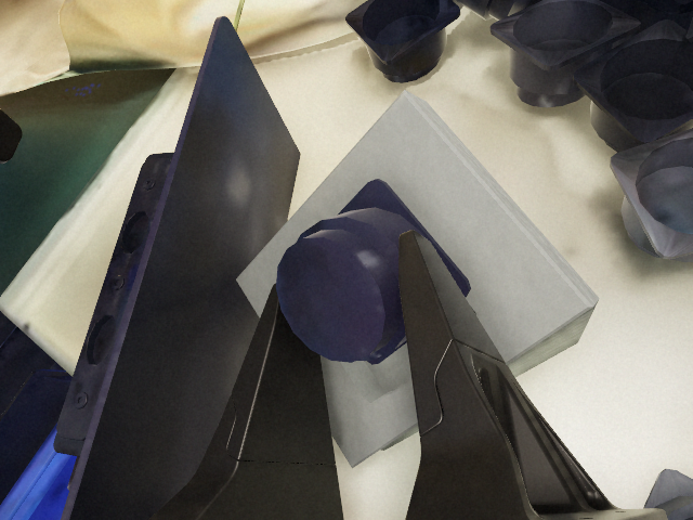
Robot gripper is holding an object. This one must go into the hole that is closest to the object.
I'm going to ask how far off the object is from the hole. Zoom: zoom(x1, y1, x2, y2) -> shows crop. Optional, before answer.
zoom(160, 20, 580, 440)
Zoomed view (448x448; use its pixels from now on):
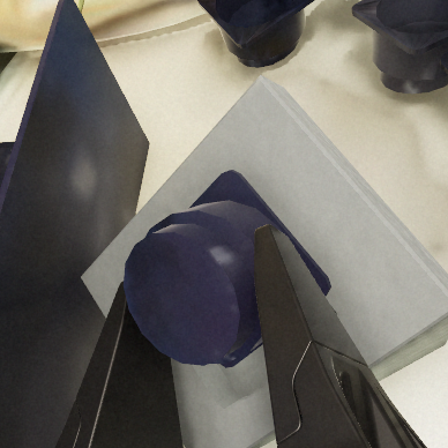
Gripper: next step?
Tilt the object's tail end 9° up in the image, pivoting on its leading end. Move the object 9.1 mm down in the image and 5.0 mm farther from the camera. Then push it straight in.
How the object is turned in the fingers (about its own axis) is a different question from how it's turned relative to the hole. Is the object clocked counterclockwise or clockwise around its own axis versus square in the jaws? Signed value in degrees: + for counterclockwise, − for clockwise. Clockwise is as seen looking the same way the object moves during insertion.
20
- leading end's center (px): [231, 271]
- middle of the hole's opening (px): [231, 303]
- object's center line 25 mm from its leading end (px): [186, 295]
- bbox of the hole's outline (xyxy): [140, 187, 345, 414]
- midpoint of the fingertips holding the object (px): [198, 261]
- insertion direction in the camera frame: [0.53, -0.06, 0.84]
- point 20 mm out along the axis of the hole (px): [195, 314]
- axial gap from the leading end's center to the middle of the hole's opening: 4.8 mm
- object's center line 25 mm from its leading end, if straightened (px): [182, 280]
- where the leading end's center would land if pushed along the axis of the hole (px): [238, 270]
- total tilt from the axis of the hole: 9°
